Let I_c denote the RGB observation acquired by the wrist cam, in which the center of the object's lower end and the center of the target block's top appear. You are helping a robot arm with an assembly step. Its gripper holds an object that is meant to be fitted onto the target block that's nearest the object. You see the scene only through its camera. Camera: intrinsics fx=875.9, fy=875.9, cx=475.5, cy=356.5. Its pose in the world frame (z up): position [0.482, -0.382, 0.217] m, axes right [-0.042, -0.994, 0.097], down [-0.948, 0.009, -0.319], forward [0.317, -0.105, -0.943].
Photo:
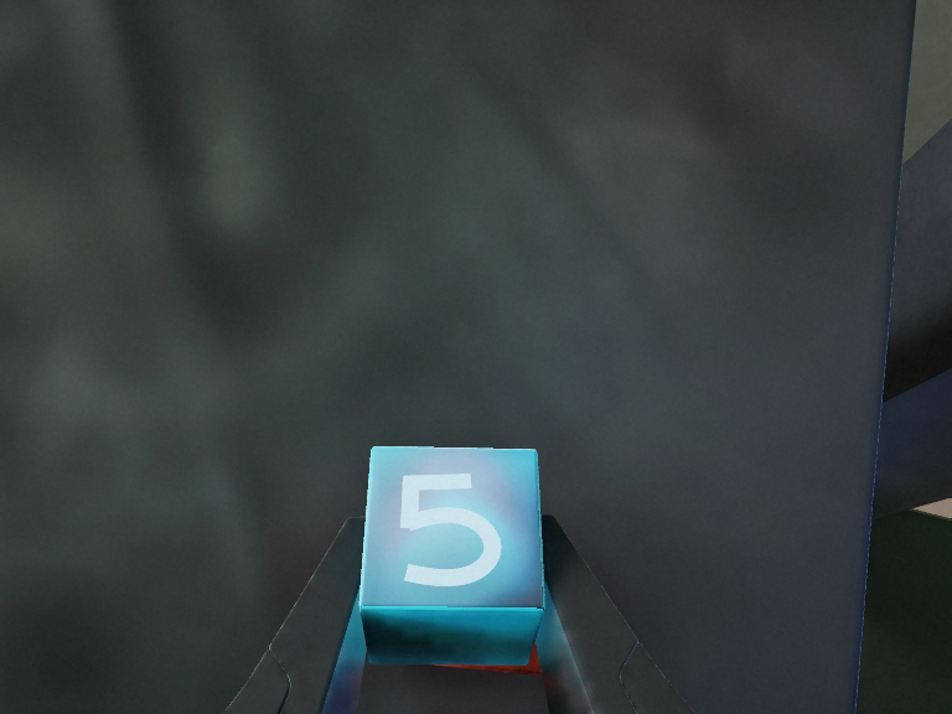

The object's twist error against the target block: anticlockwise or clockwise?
The twist error is anticlockwise.
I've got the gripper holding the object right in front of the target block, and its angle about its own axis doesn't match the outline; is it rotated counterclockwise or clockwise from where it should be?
It's rotated 5° counterclockwise from where it should be.
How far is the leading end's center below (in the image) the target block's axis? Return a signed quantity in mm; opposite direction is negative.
-0.2
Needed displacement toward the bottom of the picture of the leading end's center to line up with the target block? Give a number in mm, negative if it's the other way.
0.2
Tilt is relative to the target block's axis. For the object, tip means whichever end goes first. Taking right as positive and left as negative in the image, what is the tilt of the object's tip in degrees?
3°
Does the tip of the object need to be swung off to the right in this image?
No.
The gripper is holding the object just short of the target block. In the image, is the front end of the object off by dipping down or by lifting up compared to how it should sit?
down
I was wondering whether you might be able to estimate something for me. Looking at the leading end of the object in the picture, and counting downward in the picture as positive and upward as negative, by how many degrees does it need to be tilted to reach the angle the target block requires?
-17°
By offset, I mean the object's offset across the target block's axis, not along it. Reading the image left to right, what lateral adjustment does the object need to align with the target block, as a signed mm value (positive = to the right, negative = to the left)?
+6.3 mm
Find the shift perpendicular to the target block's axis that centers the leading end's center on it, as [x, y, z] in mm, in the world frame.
[-0.4, -6.3, 0.0]
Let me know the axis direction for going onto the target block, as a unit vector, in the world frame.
[0.00, 0.00, -1.00]
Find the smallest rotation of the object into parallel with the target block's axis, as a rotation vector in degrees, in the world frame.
[2, -17, 0]
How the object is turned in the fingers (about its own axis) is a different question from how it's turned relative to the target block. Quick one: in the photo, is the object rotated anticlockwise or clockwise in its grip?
It's rotated clockwise in its grip.
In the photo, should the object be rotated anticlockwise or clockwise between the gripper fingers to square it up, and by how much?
It should be rotated 2° anticlockwise between the fingers.
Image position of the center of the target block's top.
(477, 592)
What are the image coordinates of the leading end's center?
(449, 588)
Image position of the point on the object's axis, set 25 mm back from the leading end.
(453, 534)
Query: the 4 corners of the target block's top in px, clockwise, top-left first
(413, 511), (554, 527), (544, 677), (395, 662)
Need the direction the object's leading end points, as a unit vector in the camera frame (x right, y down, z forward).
[-0.05, 0.59, 0.81]
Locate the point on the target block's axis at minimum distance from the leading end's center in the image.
(481, 589)
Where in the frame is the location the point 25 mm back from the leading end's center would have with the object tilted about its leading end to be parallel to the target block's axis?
(460, 578)
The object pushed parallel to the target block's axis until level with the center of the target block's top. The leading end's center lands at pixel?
(447, 591)
